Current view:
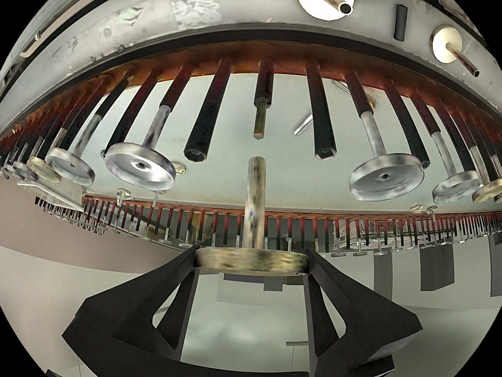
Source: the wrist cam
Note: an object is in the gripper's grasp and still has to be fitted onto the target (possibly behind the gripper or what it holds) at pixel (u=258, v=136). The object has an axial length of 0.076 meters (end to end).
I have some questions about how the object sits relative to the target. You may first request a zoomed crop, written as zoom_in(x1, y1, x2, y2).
zoom_in(190, 110, 290, 210)
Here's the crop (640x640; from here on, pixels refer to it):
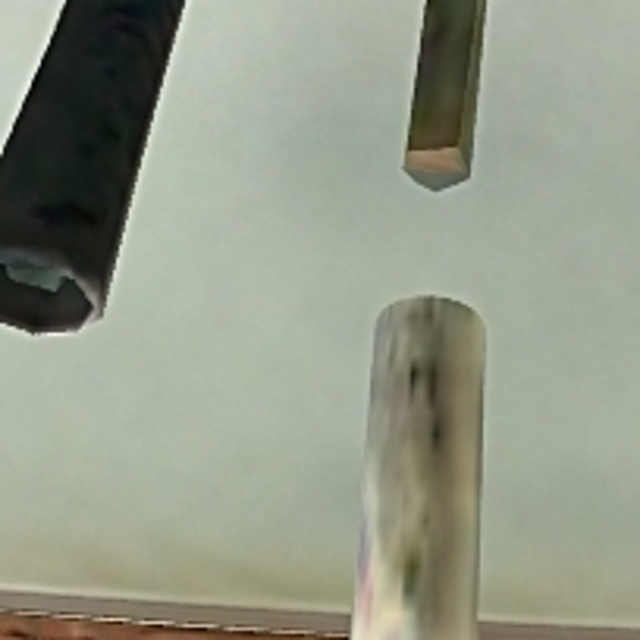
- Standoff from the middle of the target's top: 21.5 mm
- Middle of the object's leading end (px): (430, 329)
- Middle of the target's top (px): (437, 171)
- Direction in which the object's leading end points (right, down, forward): [0.06, -0.88, 0.47]

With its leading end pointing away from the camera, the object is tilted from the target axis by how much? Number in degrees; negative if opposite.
4

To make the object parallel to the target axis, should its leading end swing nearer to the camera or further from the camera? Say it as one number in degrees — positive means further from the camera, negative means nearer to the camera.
-4
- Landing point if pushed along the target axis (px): (441, 181)
